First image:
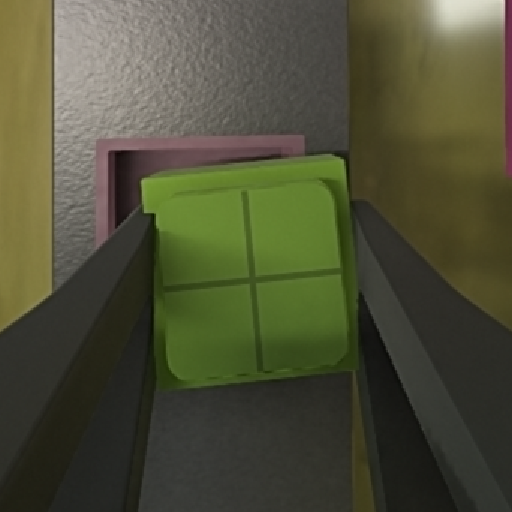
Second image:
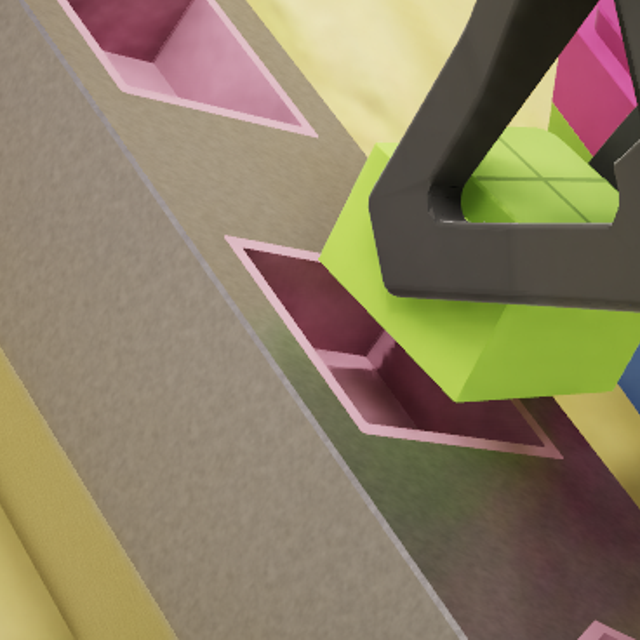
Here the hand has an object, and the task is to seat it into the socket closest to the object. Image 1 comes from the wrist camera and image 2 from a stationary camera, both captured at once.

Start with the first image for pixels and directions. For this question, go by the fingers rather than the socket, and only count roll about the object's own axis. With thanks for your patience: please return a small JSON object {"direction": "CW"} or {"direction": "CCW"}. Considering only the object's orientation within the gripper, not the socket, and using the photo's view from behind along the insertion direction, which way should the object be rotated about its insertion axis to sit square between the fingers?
{"direction": "CW"}

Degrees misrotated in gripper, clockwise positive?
-5°

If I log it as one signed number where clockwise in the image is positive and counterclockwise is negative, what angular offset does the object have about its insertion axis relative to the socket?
-5°

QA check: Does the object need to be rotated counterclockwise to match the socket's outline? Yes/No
No

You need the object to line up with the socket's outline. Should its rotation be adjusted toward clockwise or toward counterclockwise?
It should be adjusted toward clockwise.

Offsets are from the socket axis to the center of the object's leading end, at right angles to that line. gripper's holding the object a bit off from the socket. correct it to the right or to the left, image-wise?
to the left

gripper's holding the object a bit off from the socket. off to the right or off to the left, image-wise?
to the right

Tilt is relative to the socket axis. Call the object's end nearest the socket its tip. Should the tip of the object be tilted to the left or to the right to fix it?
The tip should be tilted to the left.

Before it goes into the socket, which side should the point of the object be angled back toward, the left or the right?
It should be angled back toward the left.

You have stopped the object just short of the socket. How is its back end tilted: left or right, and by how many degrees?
Left, 7°

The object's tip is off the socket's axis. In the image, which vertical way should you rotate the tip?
Up
